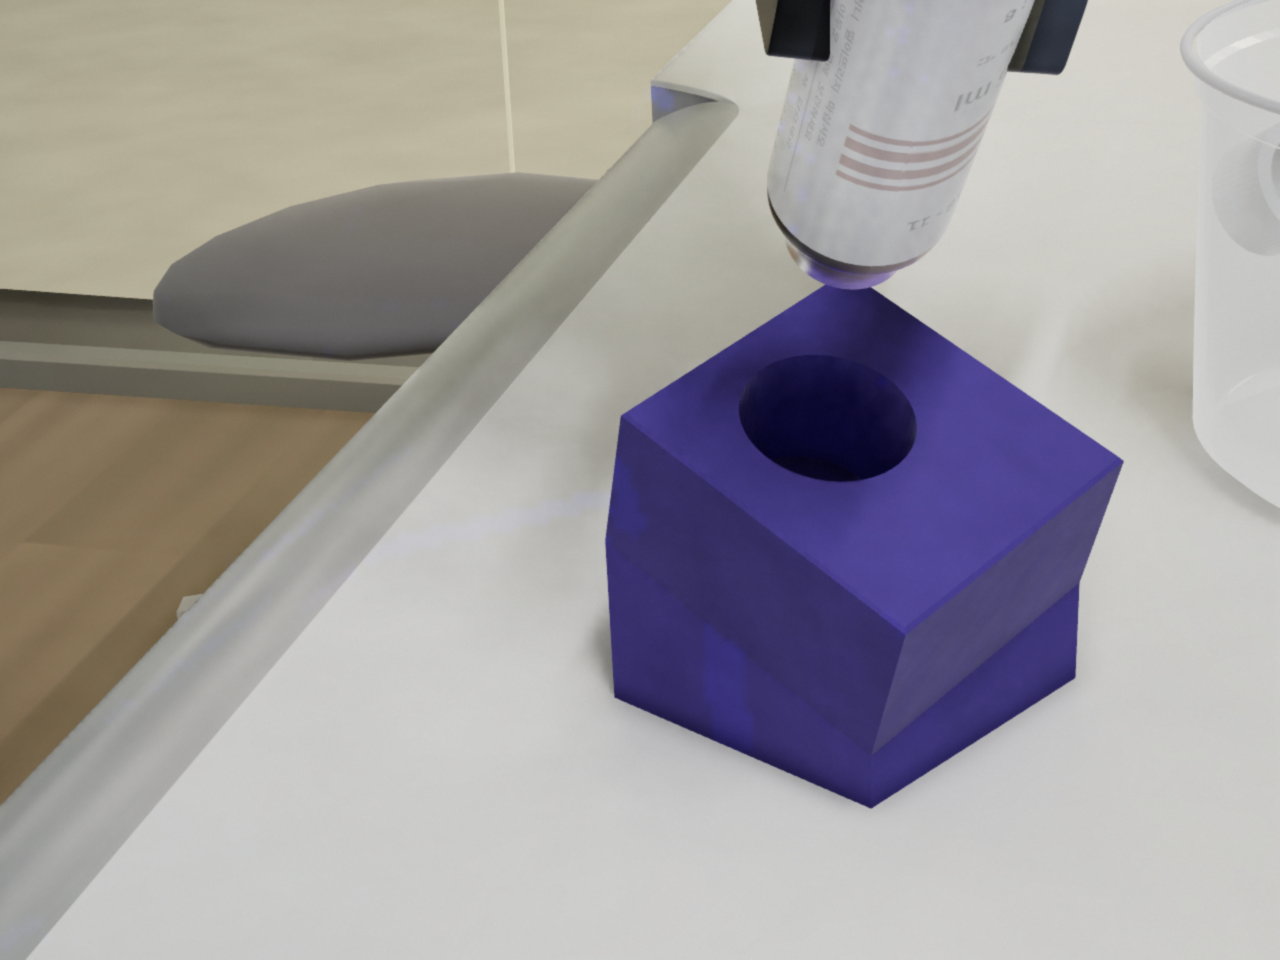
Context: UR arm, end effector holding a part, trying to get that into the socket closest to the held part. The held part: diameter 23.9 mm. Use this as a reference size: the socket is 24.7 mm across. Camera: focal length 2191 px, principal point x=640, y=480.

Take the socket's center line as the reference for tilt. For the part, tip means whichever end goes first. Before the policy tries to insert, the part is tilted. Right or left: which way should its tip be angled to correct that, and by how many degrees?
Right, 3 degrees
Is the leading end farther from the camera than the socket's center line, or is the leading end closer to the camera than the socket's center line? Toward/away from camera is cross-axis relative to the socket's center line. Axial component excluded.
Farther
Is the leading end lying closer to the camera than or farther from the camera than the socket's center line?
Farther
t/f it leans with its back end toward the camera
true
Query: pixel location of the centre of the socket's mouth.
x=827, y=416
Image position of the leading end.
x=845, y=238
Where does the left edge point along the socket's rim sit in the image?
x=739, y=397
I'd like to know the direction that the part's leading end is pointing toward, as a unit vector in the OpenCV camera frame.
[-0.10, 0.49, 0.87]
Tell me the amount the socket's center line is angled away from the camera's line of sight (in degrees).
47
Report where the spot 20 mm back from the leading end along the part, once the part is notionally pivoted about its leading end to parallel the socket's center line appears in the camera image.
x=872, y=113
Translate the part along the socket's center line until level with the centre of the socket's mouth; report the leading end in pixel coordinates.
x=812, y=394
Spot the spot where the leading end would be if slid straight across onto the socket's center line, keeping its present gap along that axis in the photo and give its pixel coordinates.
x=862, y=259
